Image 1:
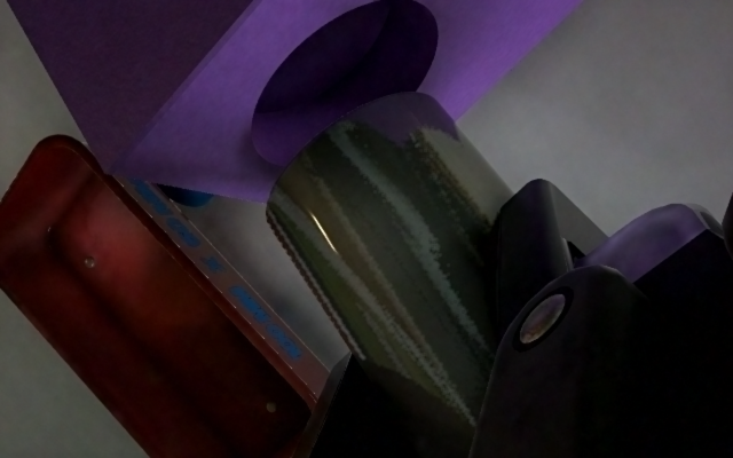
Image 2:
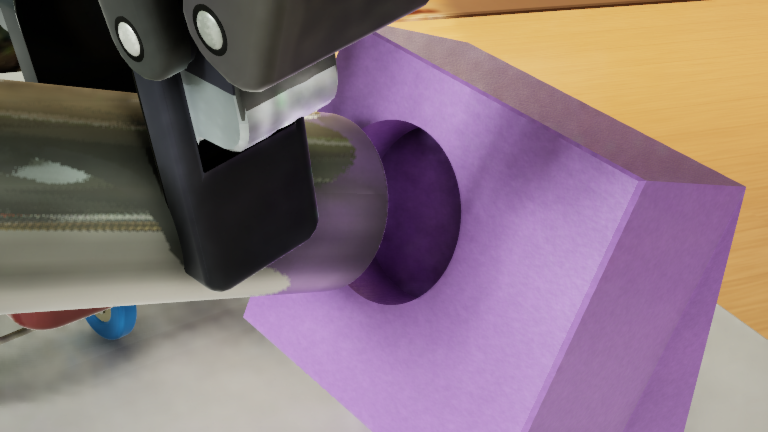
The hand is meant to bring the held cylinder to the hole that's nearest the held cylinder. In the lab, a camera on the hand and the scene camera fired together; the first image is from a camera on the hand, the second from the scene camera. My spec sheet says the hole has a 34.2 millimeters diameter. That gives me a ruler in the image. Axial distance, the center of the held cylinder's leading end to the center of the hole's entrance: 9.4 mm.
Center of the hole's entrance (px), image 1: (348, 90)
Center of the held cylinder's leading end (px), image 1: (354, 167)
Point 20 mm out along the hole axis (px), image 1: (422, 184)
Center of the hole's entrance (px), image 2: (387, 212)
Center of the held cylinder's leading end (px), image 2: (324, 202)
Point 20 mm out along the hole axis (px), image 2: (309, 211)
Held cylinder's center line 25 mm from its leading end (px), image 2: (216, 200)
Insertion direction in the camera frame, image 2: [0.66, 0.00, 0.75]
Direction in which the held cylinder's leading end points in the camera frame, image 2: [0.67, 0.00, 0.74]
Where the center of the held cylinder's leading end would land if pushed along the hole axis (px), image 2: (359, 202)
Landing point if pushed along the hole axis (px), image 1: (323, 124)
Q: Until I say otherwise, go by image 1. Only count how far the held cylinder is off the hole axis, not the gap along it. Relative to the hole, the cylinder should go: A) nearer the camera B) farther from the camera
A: A
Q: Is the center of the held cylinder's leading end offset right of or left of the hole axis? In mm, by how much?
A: 6.5 mm left
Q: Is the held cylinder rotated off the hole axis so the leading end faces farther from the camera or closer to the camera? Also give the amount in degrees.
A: 0°
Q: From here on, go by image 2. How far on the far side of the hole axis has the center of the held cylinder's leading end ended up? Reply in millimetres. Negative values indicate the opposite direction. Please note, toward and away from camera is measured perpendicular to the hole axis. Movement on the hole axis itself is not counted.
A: 7.2
